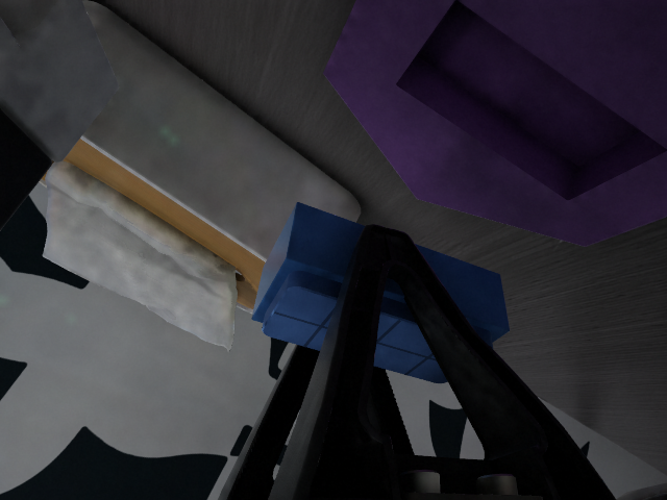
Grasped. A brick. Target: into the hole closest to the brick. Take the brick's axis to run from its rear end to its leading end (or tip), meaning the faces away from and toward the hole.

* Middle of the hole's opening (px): [520, 114]
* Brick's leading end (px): [379, 270]
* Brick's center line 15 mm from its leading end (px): [377, 312]
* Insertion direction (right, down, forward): [0.44, -0.81, 0.40]
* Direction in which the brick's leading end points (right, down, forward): [0.09, -0.76, 0.64]
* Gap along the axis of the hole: 47.1 mm
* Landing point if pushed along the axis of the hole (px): [434, 156]
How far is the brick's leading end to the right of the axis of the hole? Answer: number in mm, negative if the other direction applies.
-18.5
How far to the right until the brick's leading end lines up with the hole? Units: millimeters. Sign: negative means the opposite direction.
18.5
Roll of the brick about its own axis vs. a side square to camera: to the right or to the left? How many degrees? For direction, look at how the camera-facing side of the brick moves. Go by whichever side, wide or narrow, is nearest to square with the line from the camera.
25.9 degrees right
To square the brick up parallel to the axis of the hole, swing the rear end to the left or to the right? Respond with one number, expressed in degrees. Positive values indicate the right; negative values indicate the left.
-19.7
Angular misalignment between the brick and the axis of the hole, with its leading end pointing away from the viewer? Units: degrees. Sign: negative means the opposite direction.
15.2
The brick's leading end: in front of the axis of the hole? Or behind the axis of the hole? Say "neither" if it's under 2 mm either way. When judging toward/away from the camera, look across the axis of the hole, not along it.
Behind
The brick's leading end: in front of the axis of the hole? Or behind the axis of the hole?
Behind
